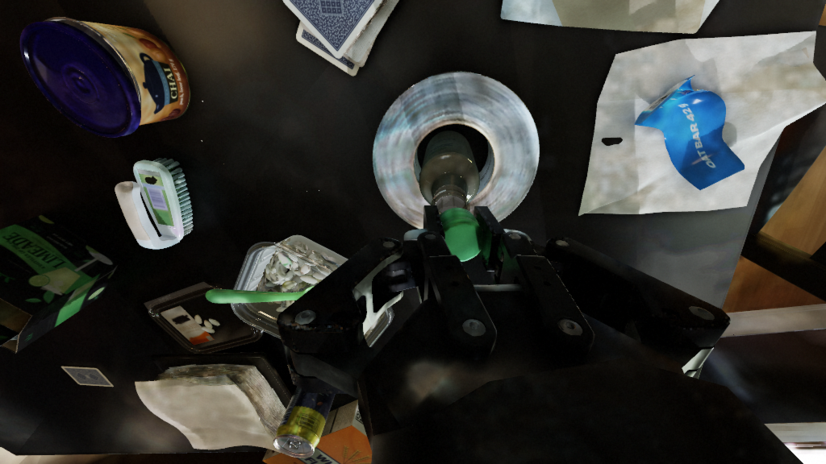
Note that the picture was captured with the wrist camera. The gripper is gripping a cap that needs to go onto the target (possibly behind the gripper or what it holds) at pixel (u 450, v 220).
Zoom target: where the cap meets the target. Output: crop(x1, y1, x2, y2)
crop(410, 170, 510, 270)
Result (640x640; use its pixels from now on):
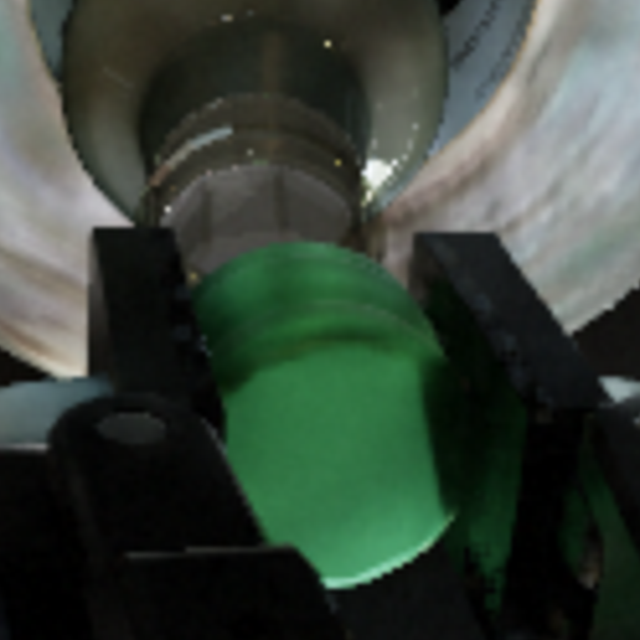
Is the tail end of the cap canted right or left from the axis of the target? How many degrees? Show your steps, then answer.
Leading end at [290, 367]
10 mm back along its center line: [310, 419]
If it were straight, that would be at [293, 423]
The difference has a component of 16.6 px right
At about 11.7 px/mm, that's 16.6 / 11.7 = 1.4 mm
Its tail end leans asin(1.4 / 10) = 8° that way, so its leading end points left
Answer: right, 8°
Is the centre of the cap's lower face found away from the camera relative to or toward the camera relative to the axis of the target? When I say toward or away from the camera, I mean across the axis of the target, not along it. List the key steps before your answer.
Leading end at [290, 367], target at [259, 326]
Gap along the axis ≈ 5.2 mm
Pushed straight on, it lands at [289, 341]
Its miss has a component of 16.2 px away from the camera
Scale that way ≈ 9.49 px/mm
Offset = 16.2 / 9.49 = 1.7 mm
Answer: away
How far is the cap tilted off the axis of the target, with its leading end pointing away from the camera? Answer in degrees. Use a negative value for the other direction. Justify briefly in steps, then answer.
Leading end at [290, 367]
10 mm back along its center line: [310, 419]
If it were straight, that would be at [293, 423]
The difference has a component of 2.2 px toward the camera
At about 10.0 px/mm, that's 2.2 / 10.0 = 0.2 mm
Its tail end leans asin(0.2 / 10) = 1° that way, so its leading end points away from the camera
Answer: 1
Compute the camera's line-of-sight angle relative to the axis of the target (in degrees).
27°
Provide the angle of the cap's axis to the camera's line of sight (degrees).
29°
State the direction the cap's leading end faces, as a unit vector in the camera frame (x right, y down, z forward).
[-0.04, -0.46, 0.89]
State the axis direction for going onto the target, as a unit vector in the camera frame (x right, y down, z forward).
[0.10, -0.49, 0.87]
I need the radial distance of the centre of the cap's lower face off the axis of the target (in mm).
3.2 mm
